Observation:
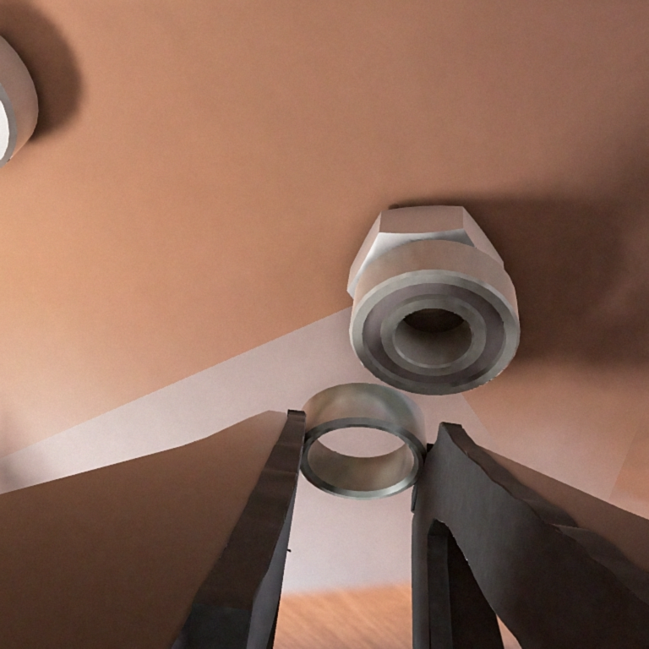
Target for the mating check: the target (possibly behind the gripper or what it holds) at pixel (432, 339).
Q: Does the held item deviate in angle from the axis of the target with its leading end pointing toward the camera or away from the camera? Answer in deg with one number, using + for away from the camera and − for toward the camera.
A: -1
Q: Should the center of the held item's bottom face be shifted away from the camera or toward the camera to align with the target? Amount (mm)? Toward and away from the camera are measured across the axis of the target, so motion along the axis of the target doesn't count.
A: Toward, 13.9 mm
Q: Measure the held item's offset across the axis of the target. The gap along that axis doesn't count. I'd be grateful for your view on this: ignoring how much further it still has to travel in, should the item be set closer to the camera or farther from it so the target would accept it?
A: closer
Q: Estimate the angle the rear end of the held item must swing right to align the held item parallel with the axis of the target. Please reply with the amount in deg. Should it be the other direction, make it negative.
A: -4
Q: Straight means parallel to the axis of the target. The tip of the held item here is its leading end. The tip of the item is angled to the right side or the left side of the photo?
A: It is angled to the left side.
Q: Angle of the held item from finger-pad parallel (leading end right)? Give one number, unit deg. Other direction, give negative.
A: 0
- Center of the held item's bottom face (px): (361, 422)
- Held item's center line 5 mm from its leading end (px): (360, 452)
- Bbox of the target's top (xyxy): [349, 271, 520, 398]
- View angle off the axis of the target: 42°
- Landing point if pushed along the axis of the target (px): (364, 407)
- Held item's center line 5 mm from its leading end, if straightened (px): (357, 451)
